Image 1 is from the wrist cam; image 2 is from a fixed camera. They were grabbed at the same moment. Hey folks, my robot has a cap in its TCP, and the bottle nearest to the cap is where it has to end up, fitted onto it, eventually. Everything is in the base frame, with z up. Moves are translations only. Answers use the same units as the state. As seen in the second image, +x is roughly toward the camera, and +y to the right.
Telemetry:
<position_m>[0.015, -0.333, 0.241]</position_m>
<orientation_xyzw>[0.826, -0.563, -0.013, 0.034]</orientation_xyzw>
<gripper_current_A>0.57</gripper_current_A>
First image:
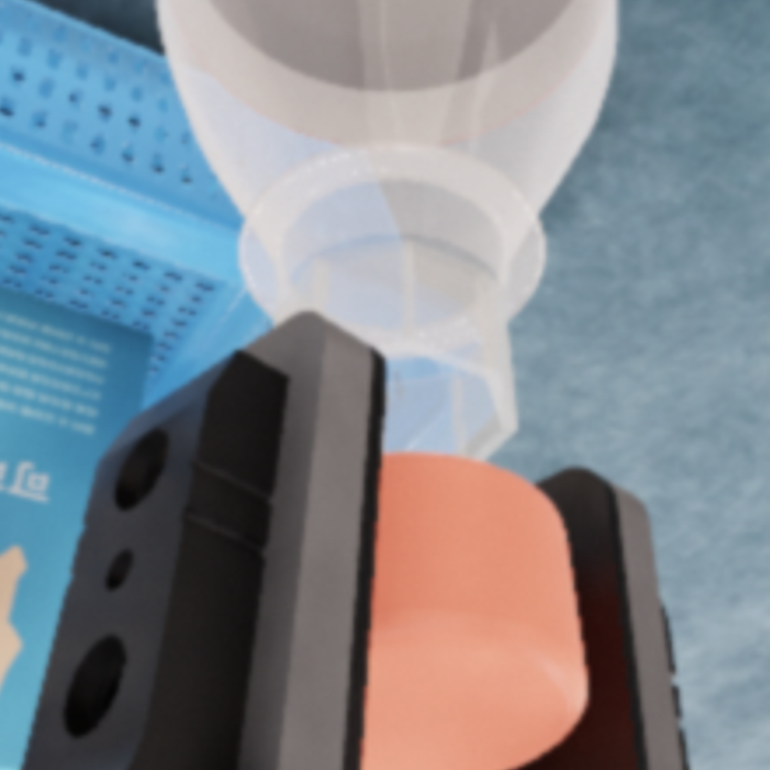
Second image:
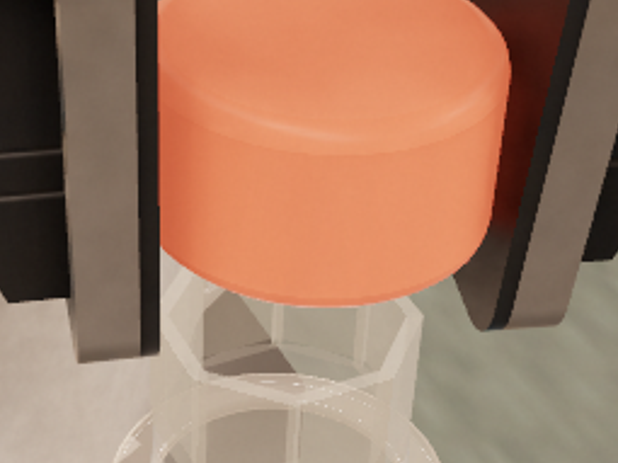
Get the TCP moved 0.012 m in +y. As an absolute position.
[0.015, -0.321, 0.241]
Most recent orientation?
[0.826, -0.563, -0.013, 0.034]
